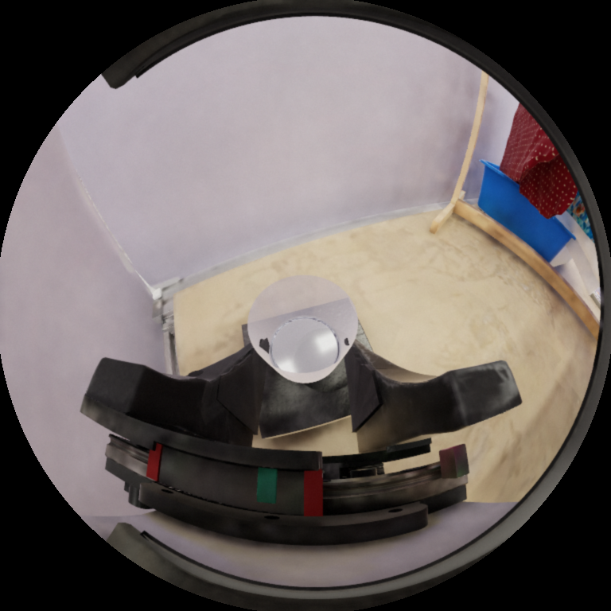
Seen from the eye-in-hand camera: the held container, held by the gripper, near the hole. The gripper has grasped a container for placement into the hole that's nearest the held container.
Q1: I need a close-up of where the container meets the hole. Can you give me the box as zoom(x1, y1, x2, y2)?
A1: zoom(250, 300, 420, 470)
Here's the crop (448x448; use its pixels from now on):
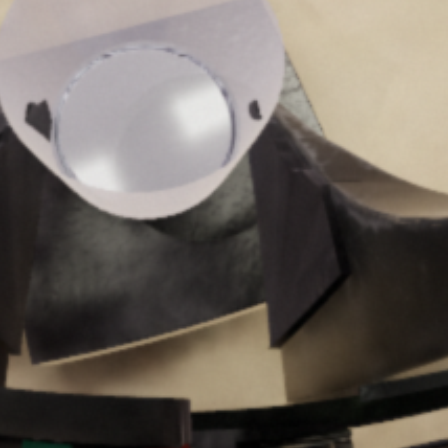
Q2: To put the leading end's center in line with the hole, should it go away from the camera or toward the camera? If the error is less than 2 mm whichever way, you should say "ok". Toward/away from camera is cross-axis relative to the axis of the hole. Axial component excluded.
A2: ok
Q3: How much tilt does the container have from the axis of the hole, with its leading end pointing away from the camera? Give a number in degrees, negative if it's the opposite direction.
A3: 3
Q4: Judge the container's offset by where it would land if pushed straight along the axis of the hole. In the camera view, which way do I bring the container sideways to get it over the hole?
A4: To the right
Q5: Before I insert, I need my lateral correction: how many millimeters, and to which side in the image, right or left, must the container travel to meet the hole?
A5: 16.6 mm, right
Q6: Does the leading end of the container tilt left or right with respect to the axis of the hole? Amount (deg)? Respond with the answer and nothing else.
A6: 1° left
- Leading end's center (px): (144, 126)
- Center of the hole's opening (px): (201, 152)
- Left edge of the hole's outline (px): (111, 153)
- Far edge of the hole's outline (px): (199, 73)
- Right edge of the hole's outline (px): (291, 149)
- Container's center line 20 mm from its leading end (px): (142, 97)
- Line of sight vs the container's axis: 21°
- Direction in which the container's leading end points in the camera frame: [0.03, 0.53, 0.85]
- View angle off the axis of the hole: 21°
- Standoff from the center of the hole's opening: 18.8 mm
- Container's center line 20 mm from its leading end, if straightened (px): (140, 94)
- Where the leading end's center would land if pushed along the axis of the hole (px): (148, 150)
